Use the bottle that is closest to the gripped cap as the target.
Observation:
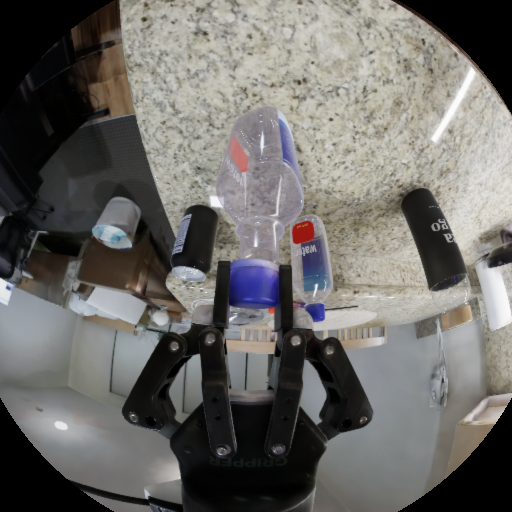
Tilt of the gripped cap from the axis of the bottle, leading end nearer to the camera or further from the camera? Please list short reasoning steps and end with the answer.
If it were straight, the gripped cap would be seen about 65° from end-on
It's seen about 71° from end-on
Its rear end leans 71 - 65 = 6° further from the camera, so its leading end points nearer to the camera
Answer: Nearer
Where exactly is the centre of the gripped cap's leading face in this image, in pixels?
[253, 267]
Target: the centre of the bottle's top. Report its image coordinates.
[258, 257]
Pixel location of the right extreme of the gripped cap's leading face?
[278, 268]
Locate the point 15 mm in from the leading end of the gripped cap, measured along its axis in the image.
[252, 292]
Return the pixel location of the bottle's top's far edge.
[258, 265]
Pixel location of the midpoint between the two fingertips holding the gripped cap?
[253, 268]
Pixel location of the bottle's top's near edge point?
[259, 246]
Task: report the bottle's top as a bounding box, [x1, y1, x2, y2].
[238, 246, 279, 266]
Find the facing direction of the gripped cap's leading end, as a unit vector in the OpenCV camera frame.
[0.03, -0.92, 0.38]
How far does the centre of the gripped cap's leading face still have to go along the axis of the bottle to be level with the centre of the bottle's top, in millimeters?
7.3 mm
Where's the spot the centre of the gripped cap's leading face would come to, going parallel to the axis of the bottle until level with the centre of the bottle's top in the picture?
[254, 257]
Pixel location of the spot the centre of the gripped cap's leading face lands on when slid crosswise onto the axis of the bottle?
[258, 267]
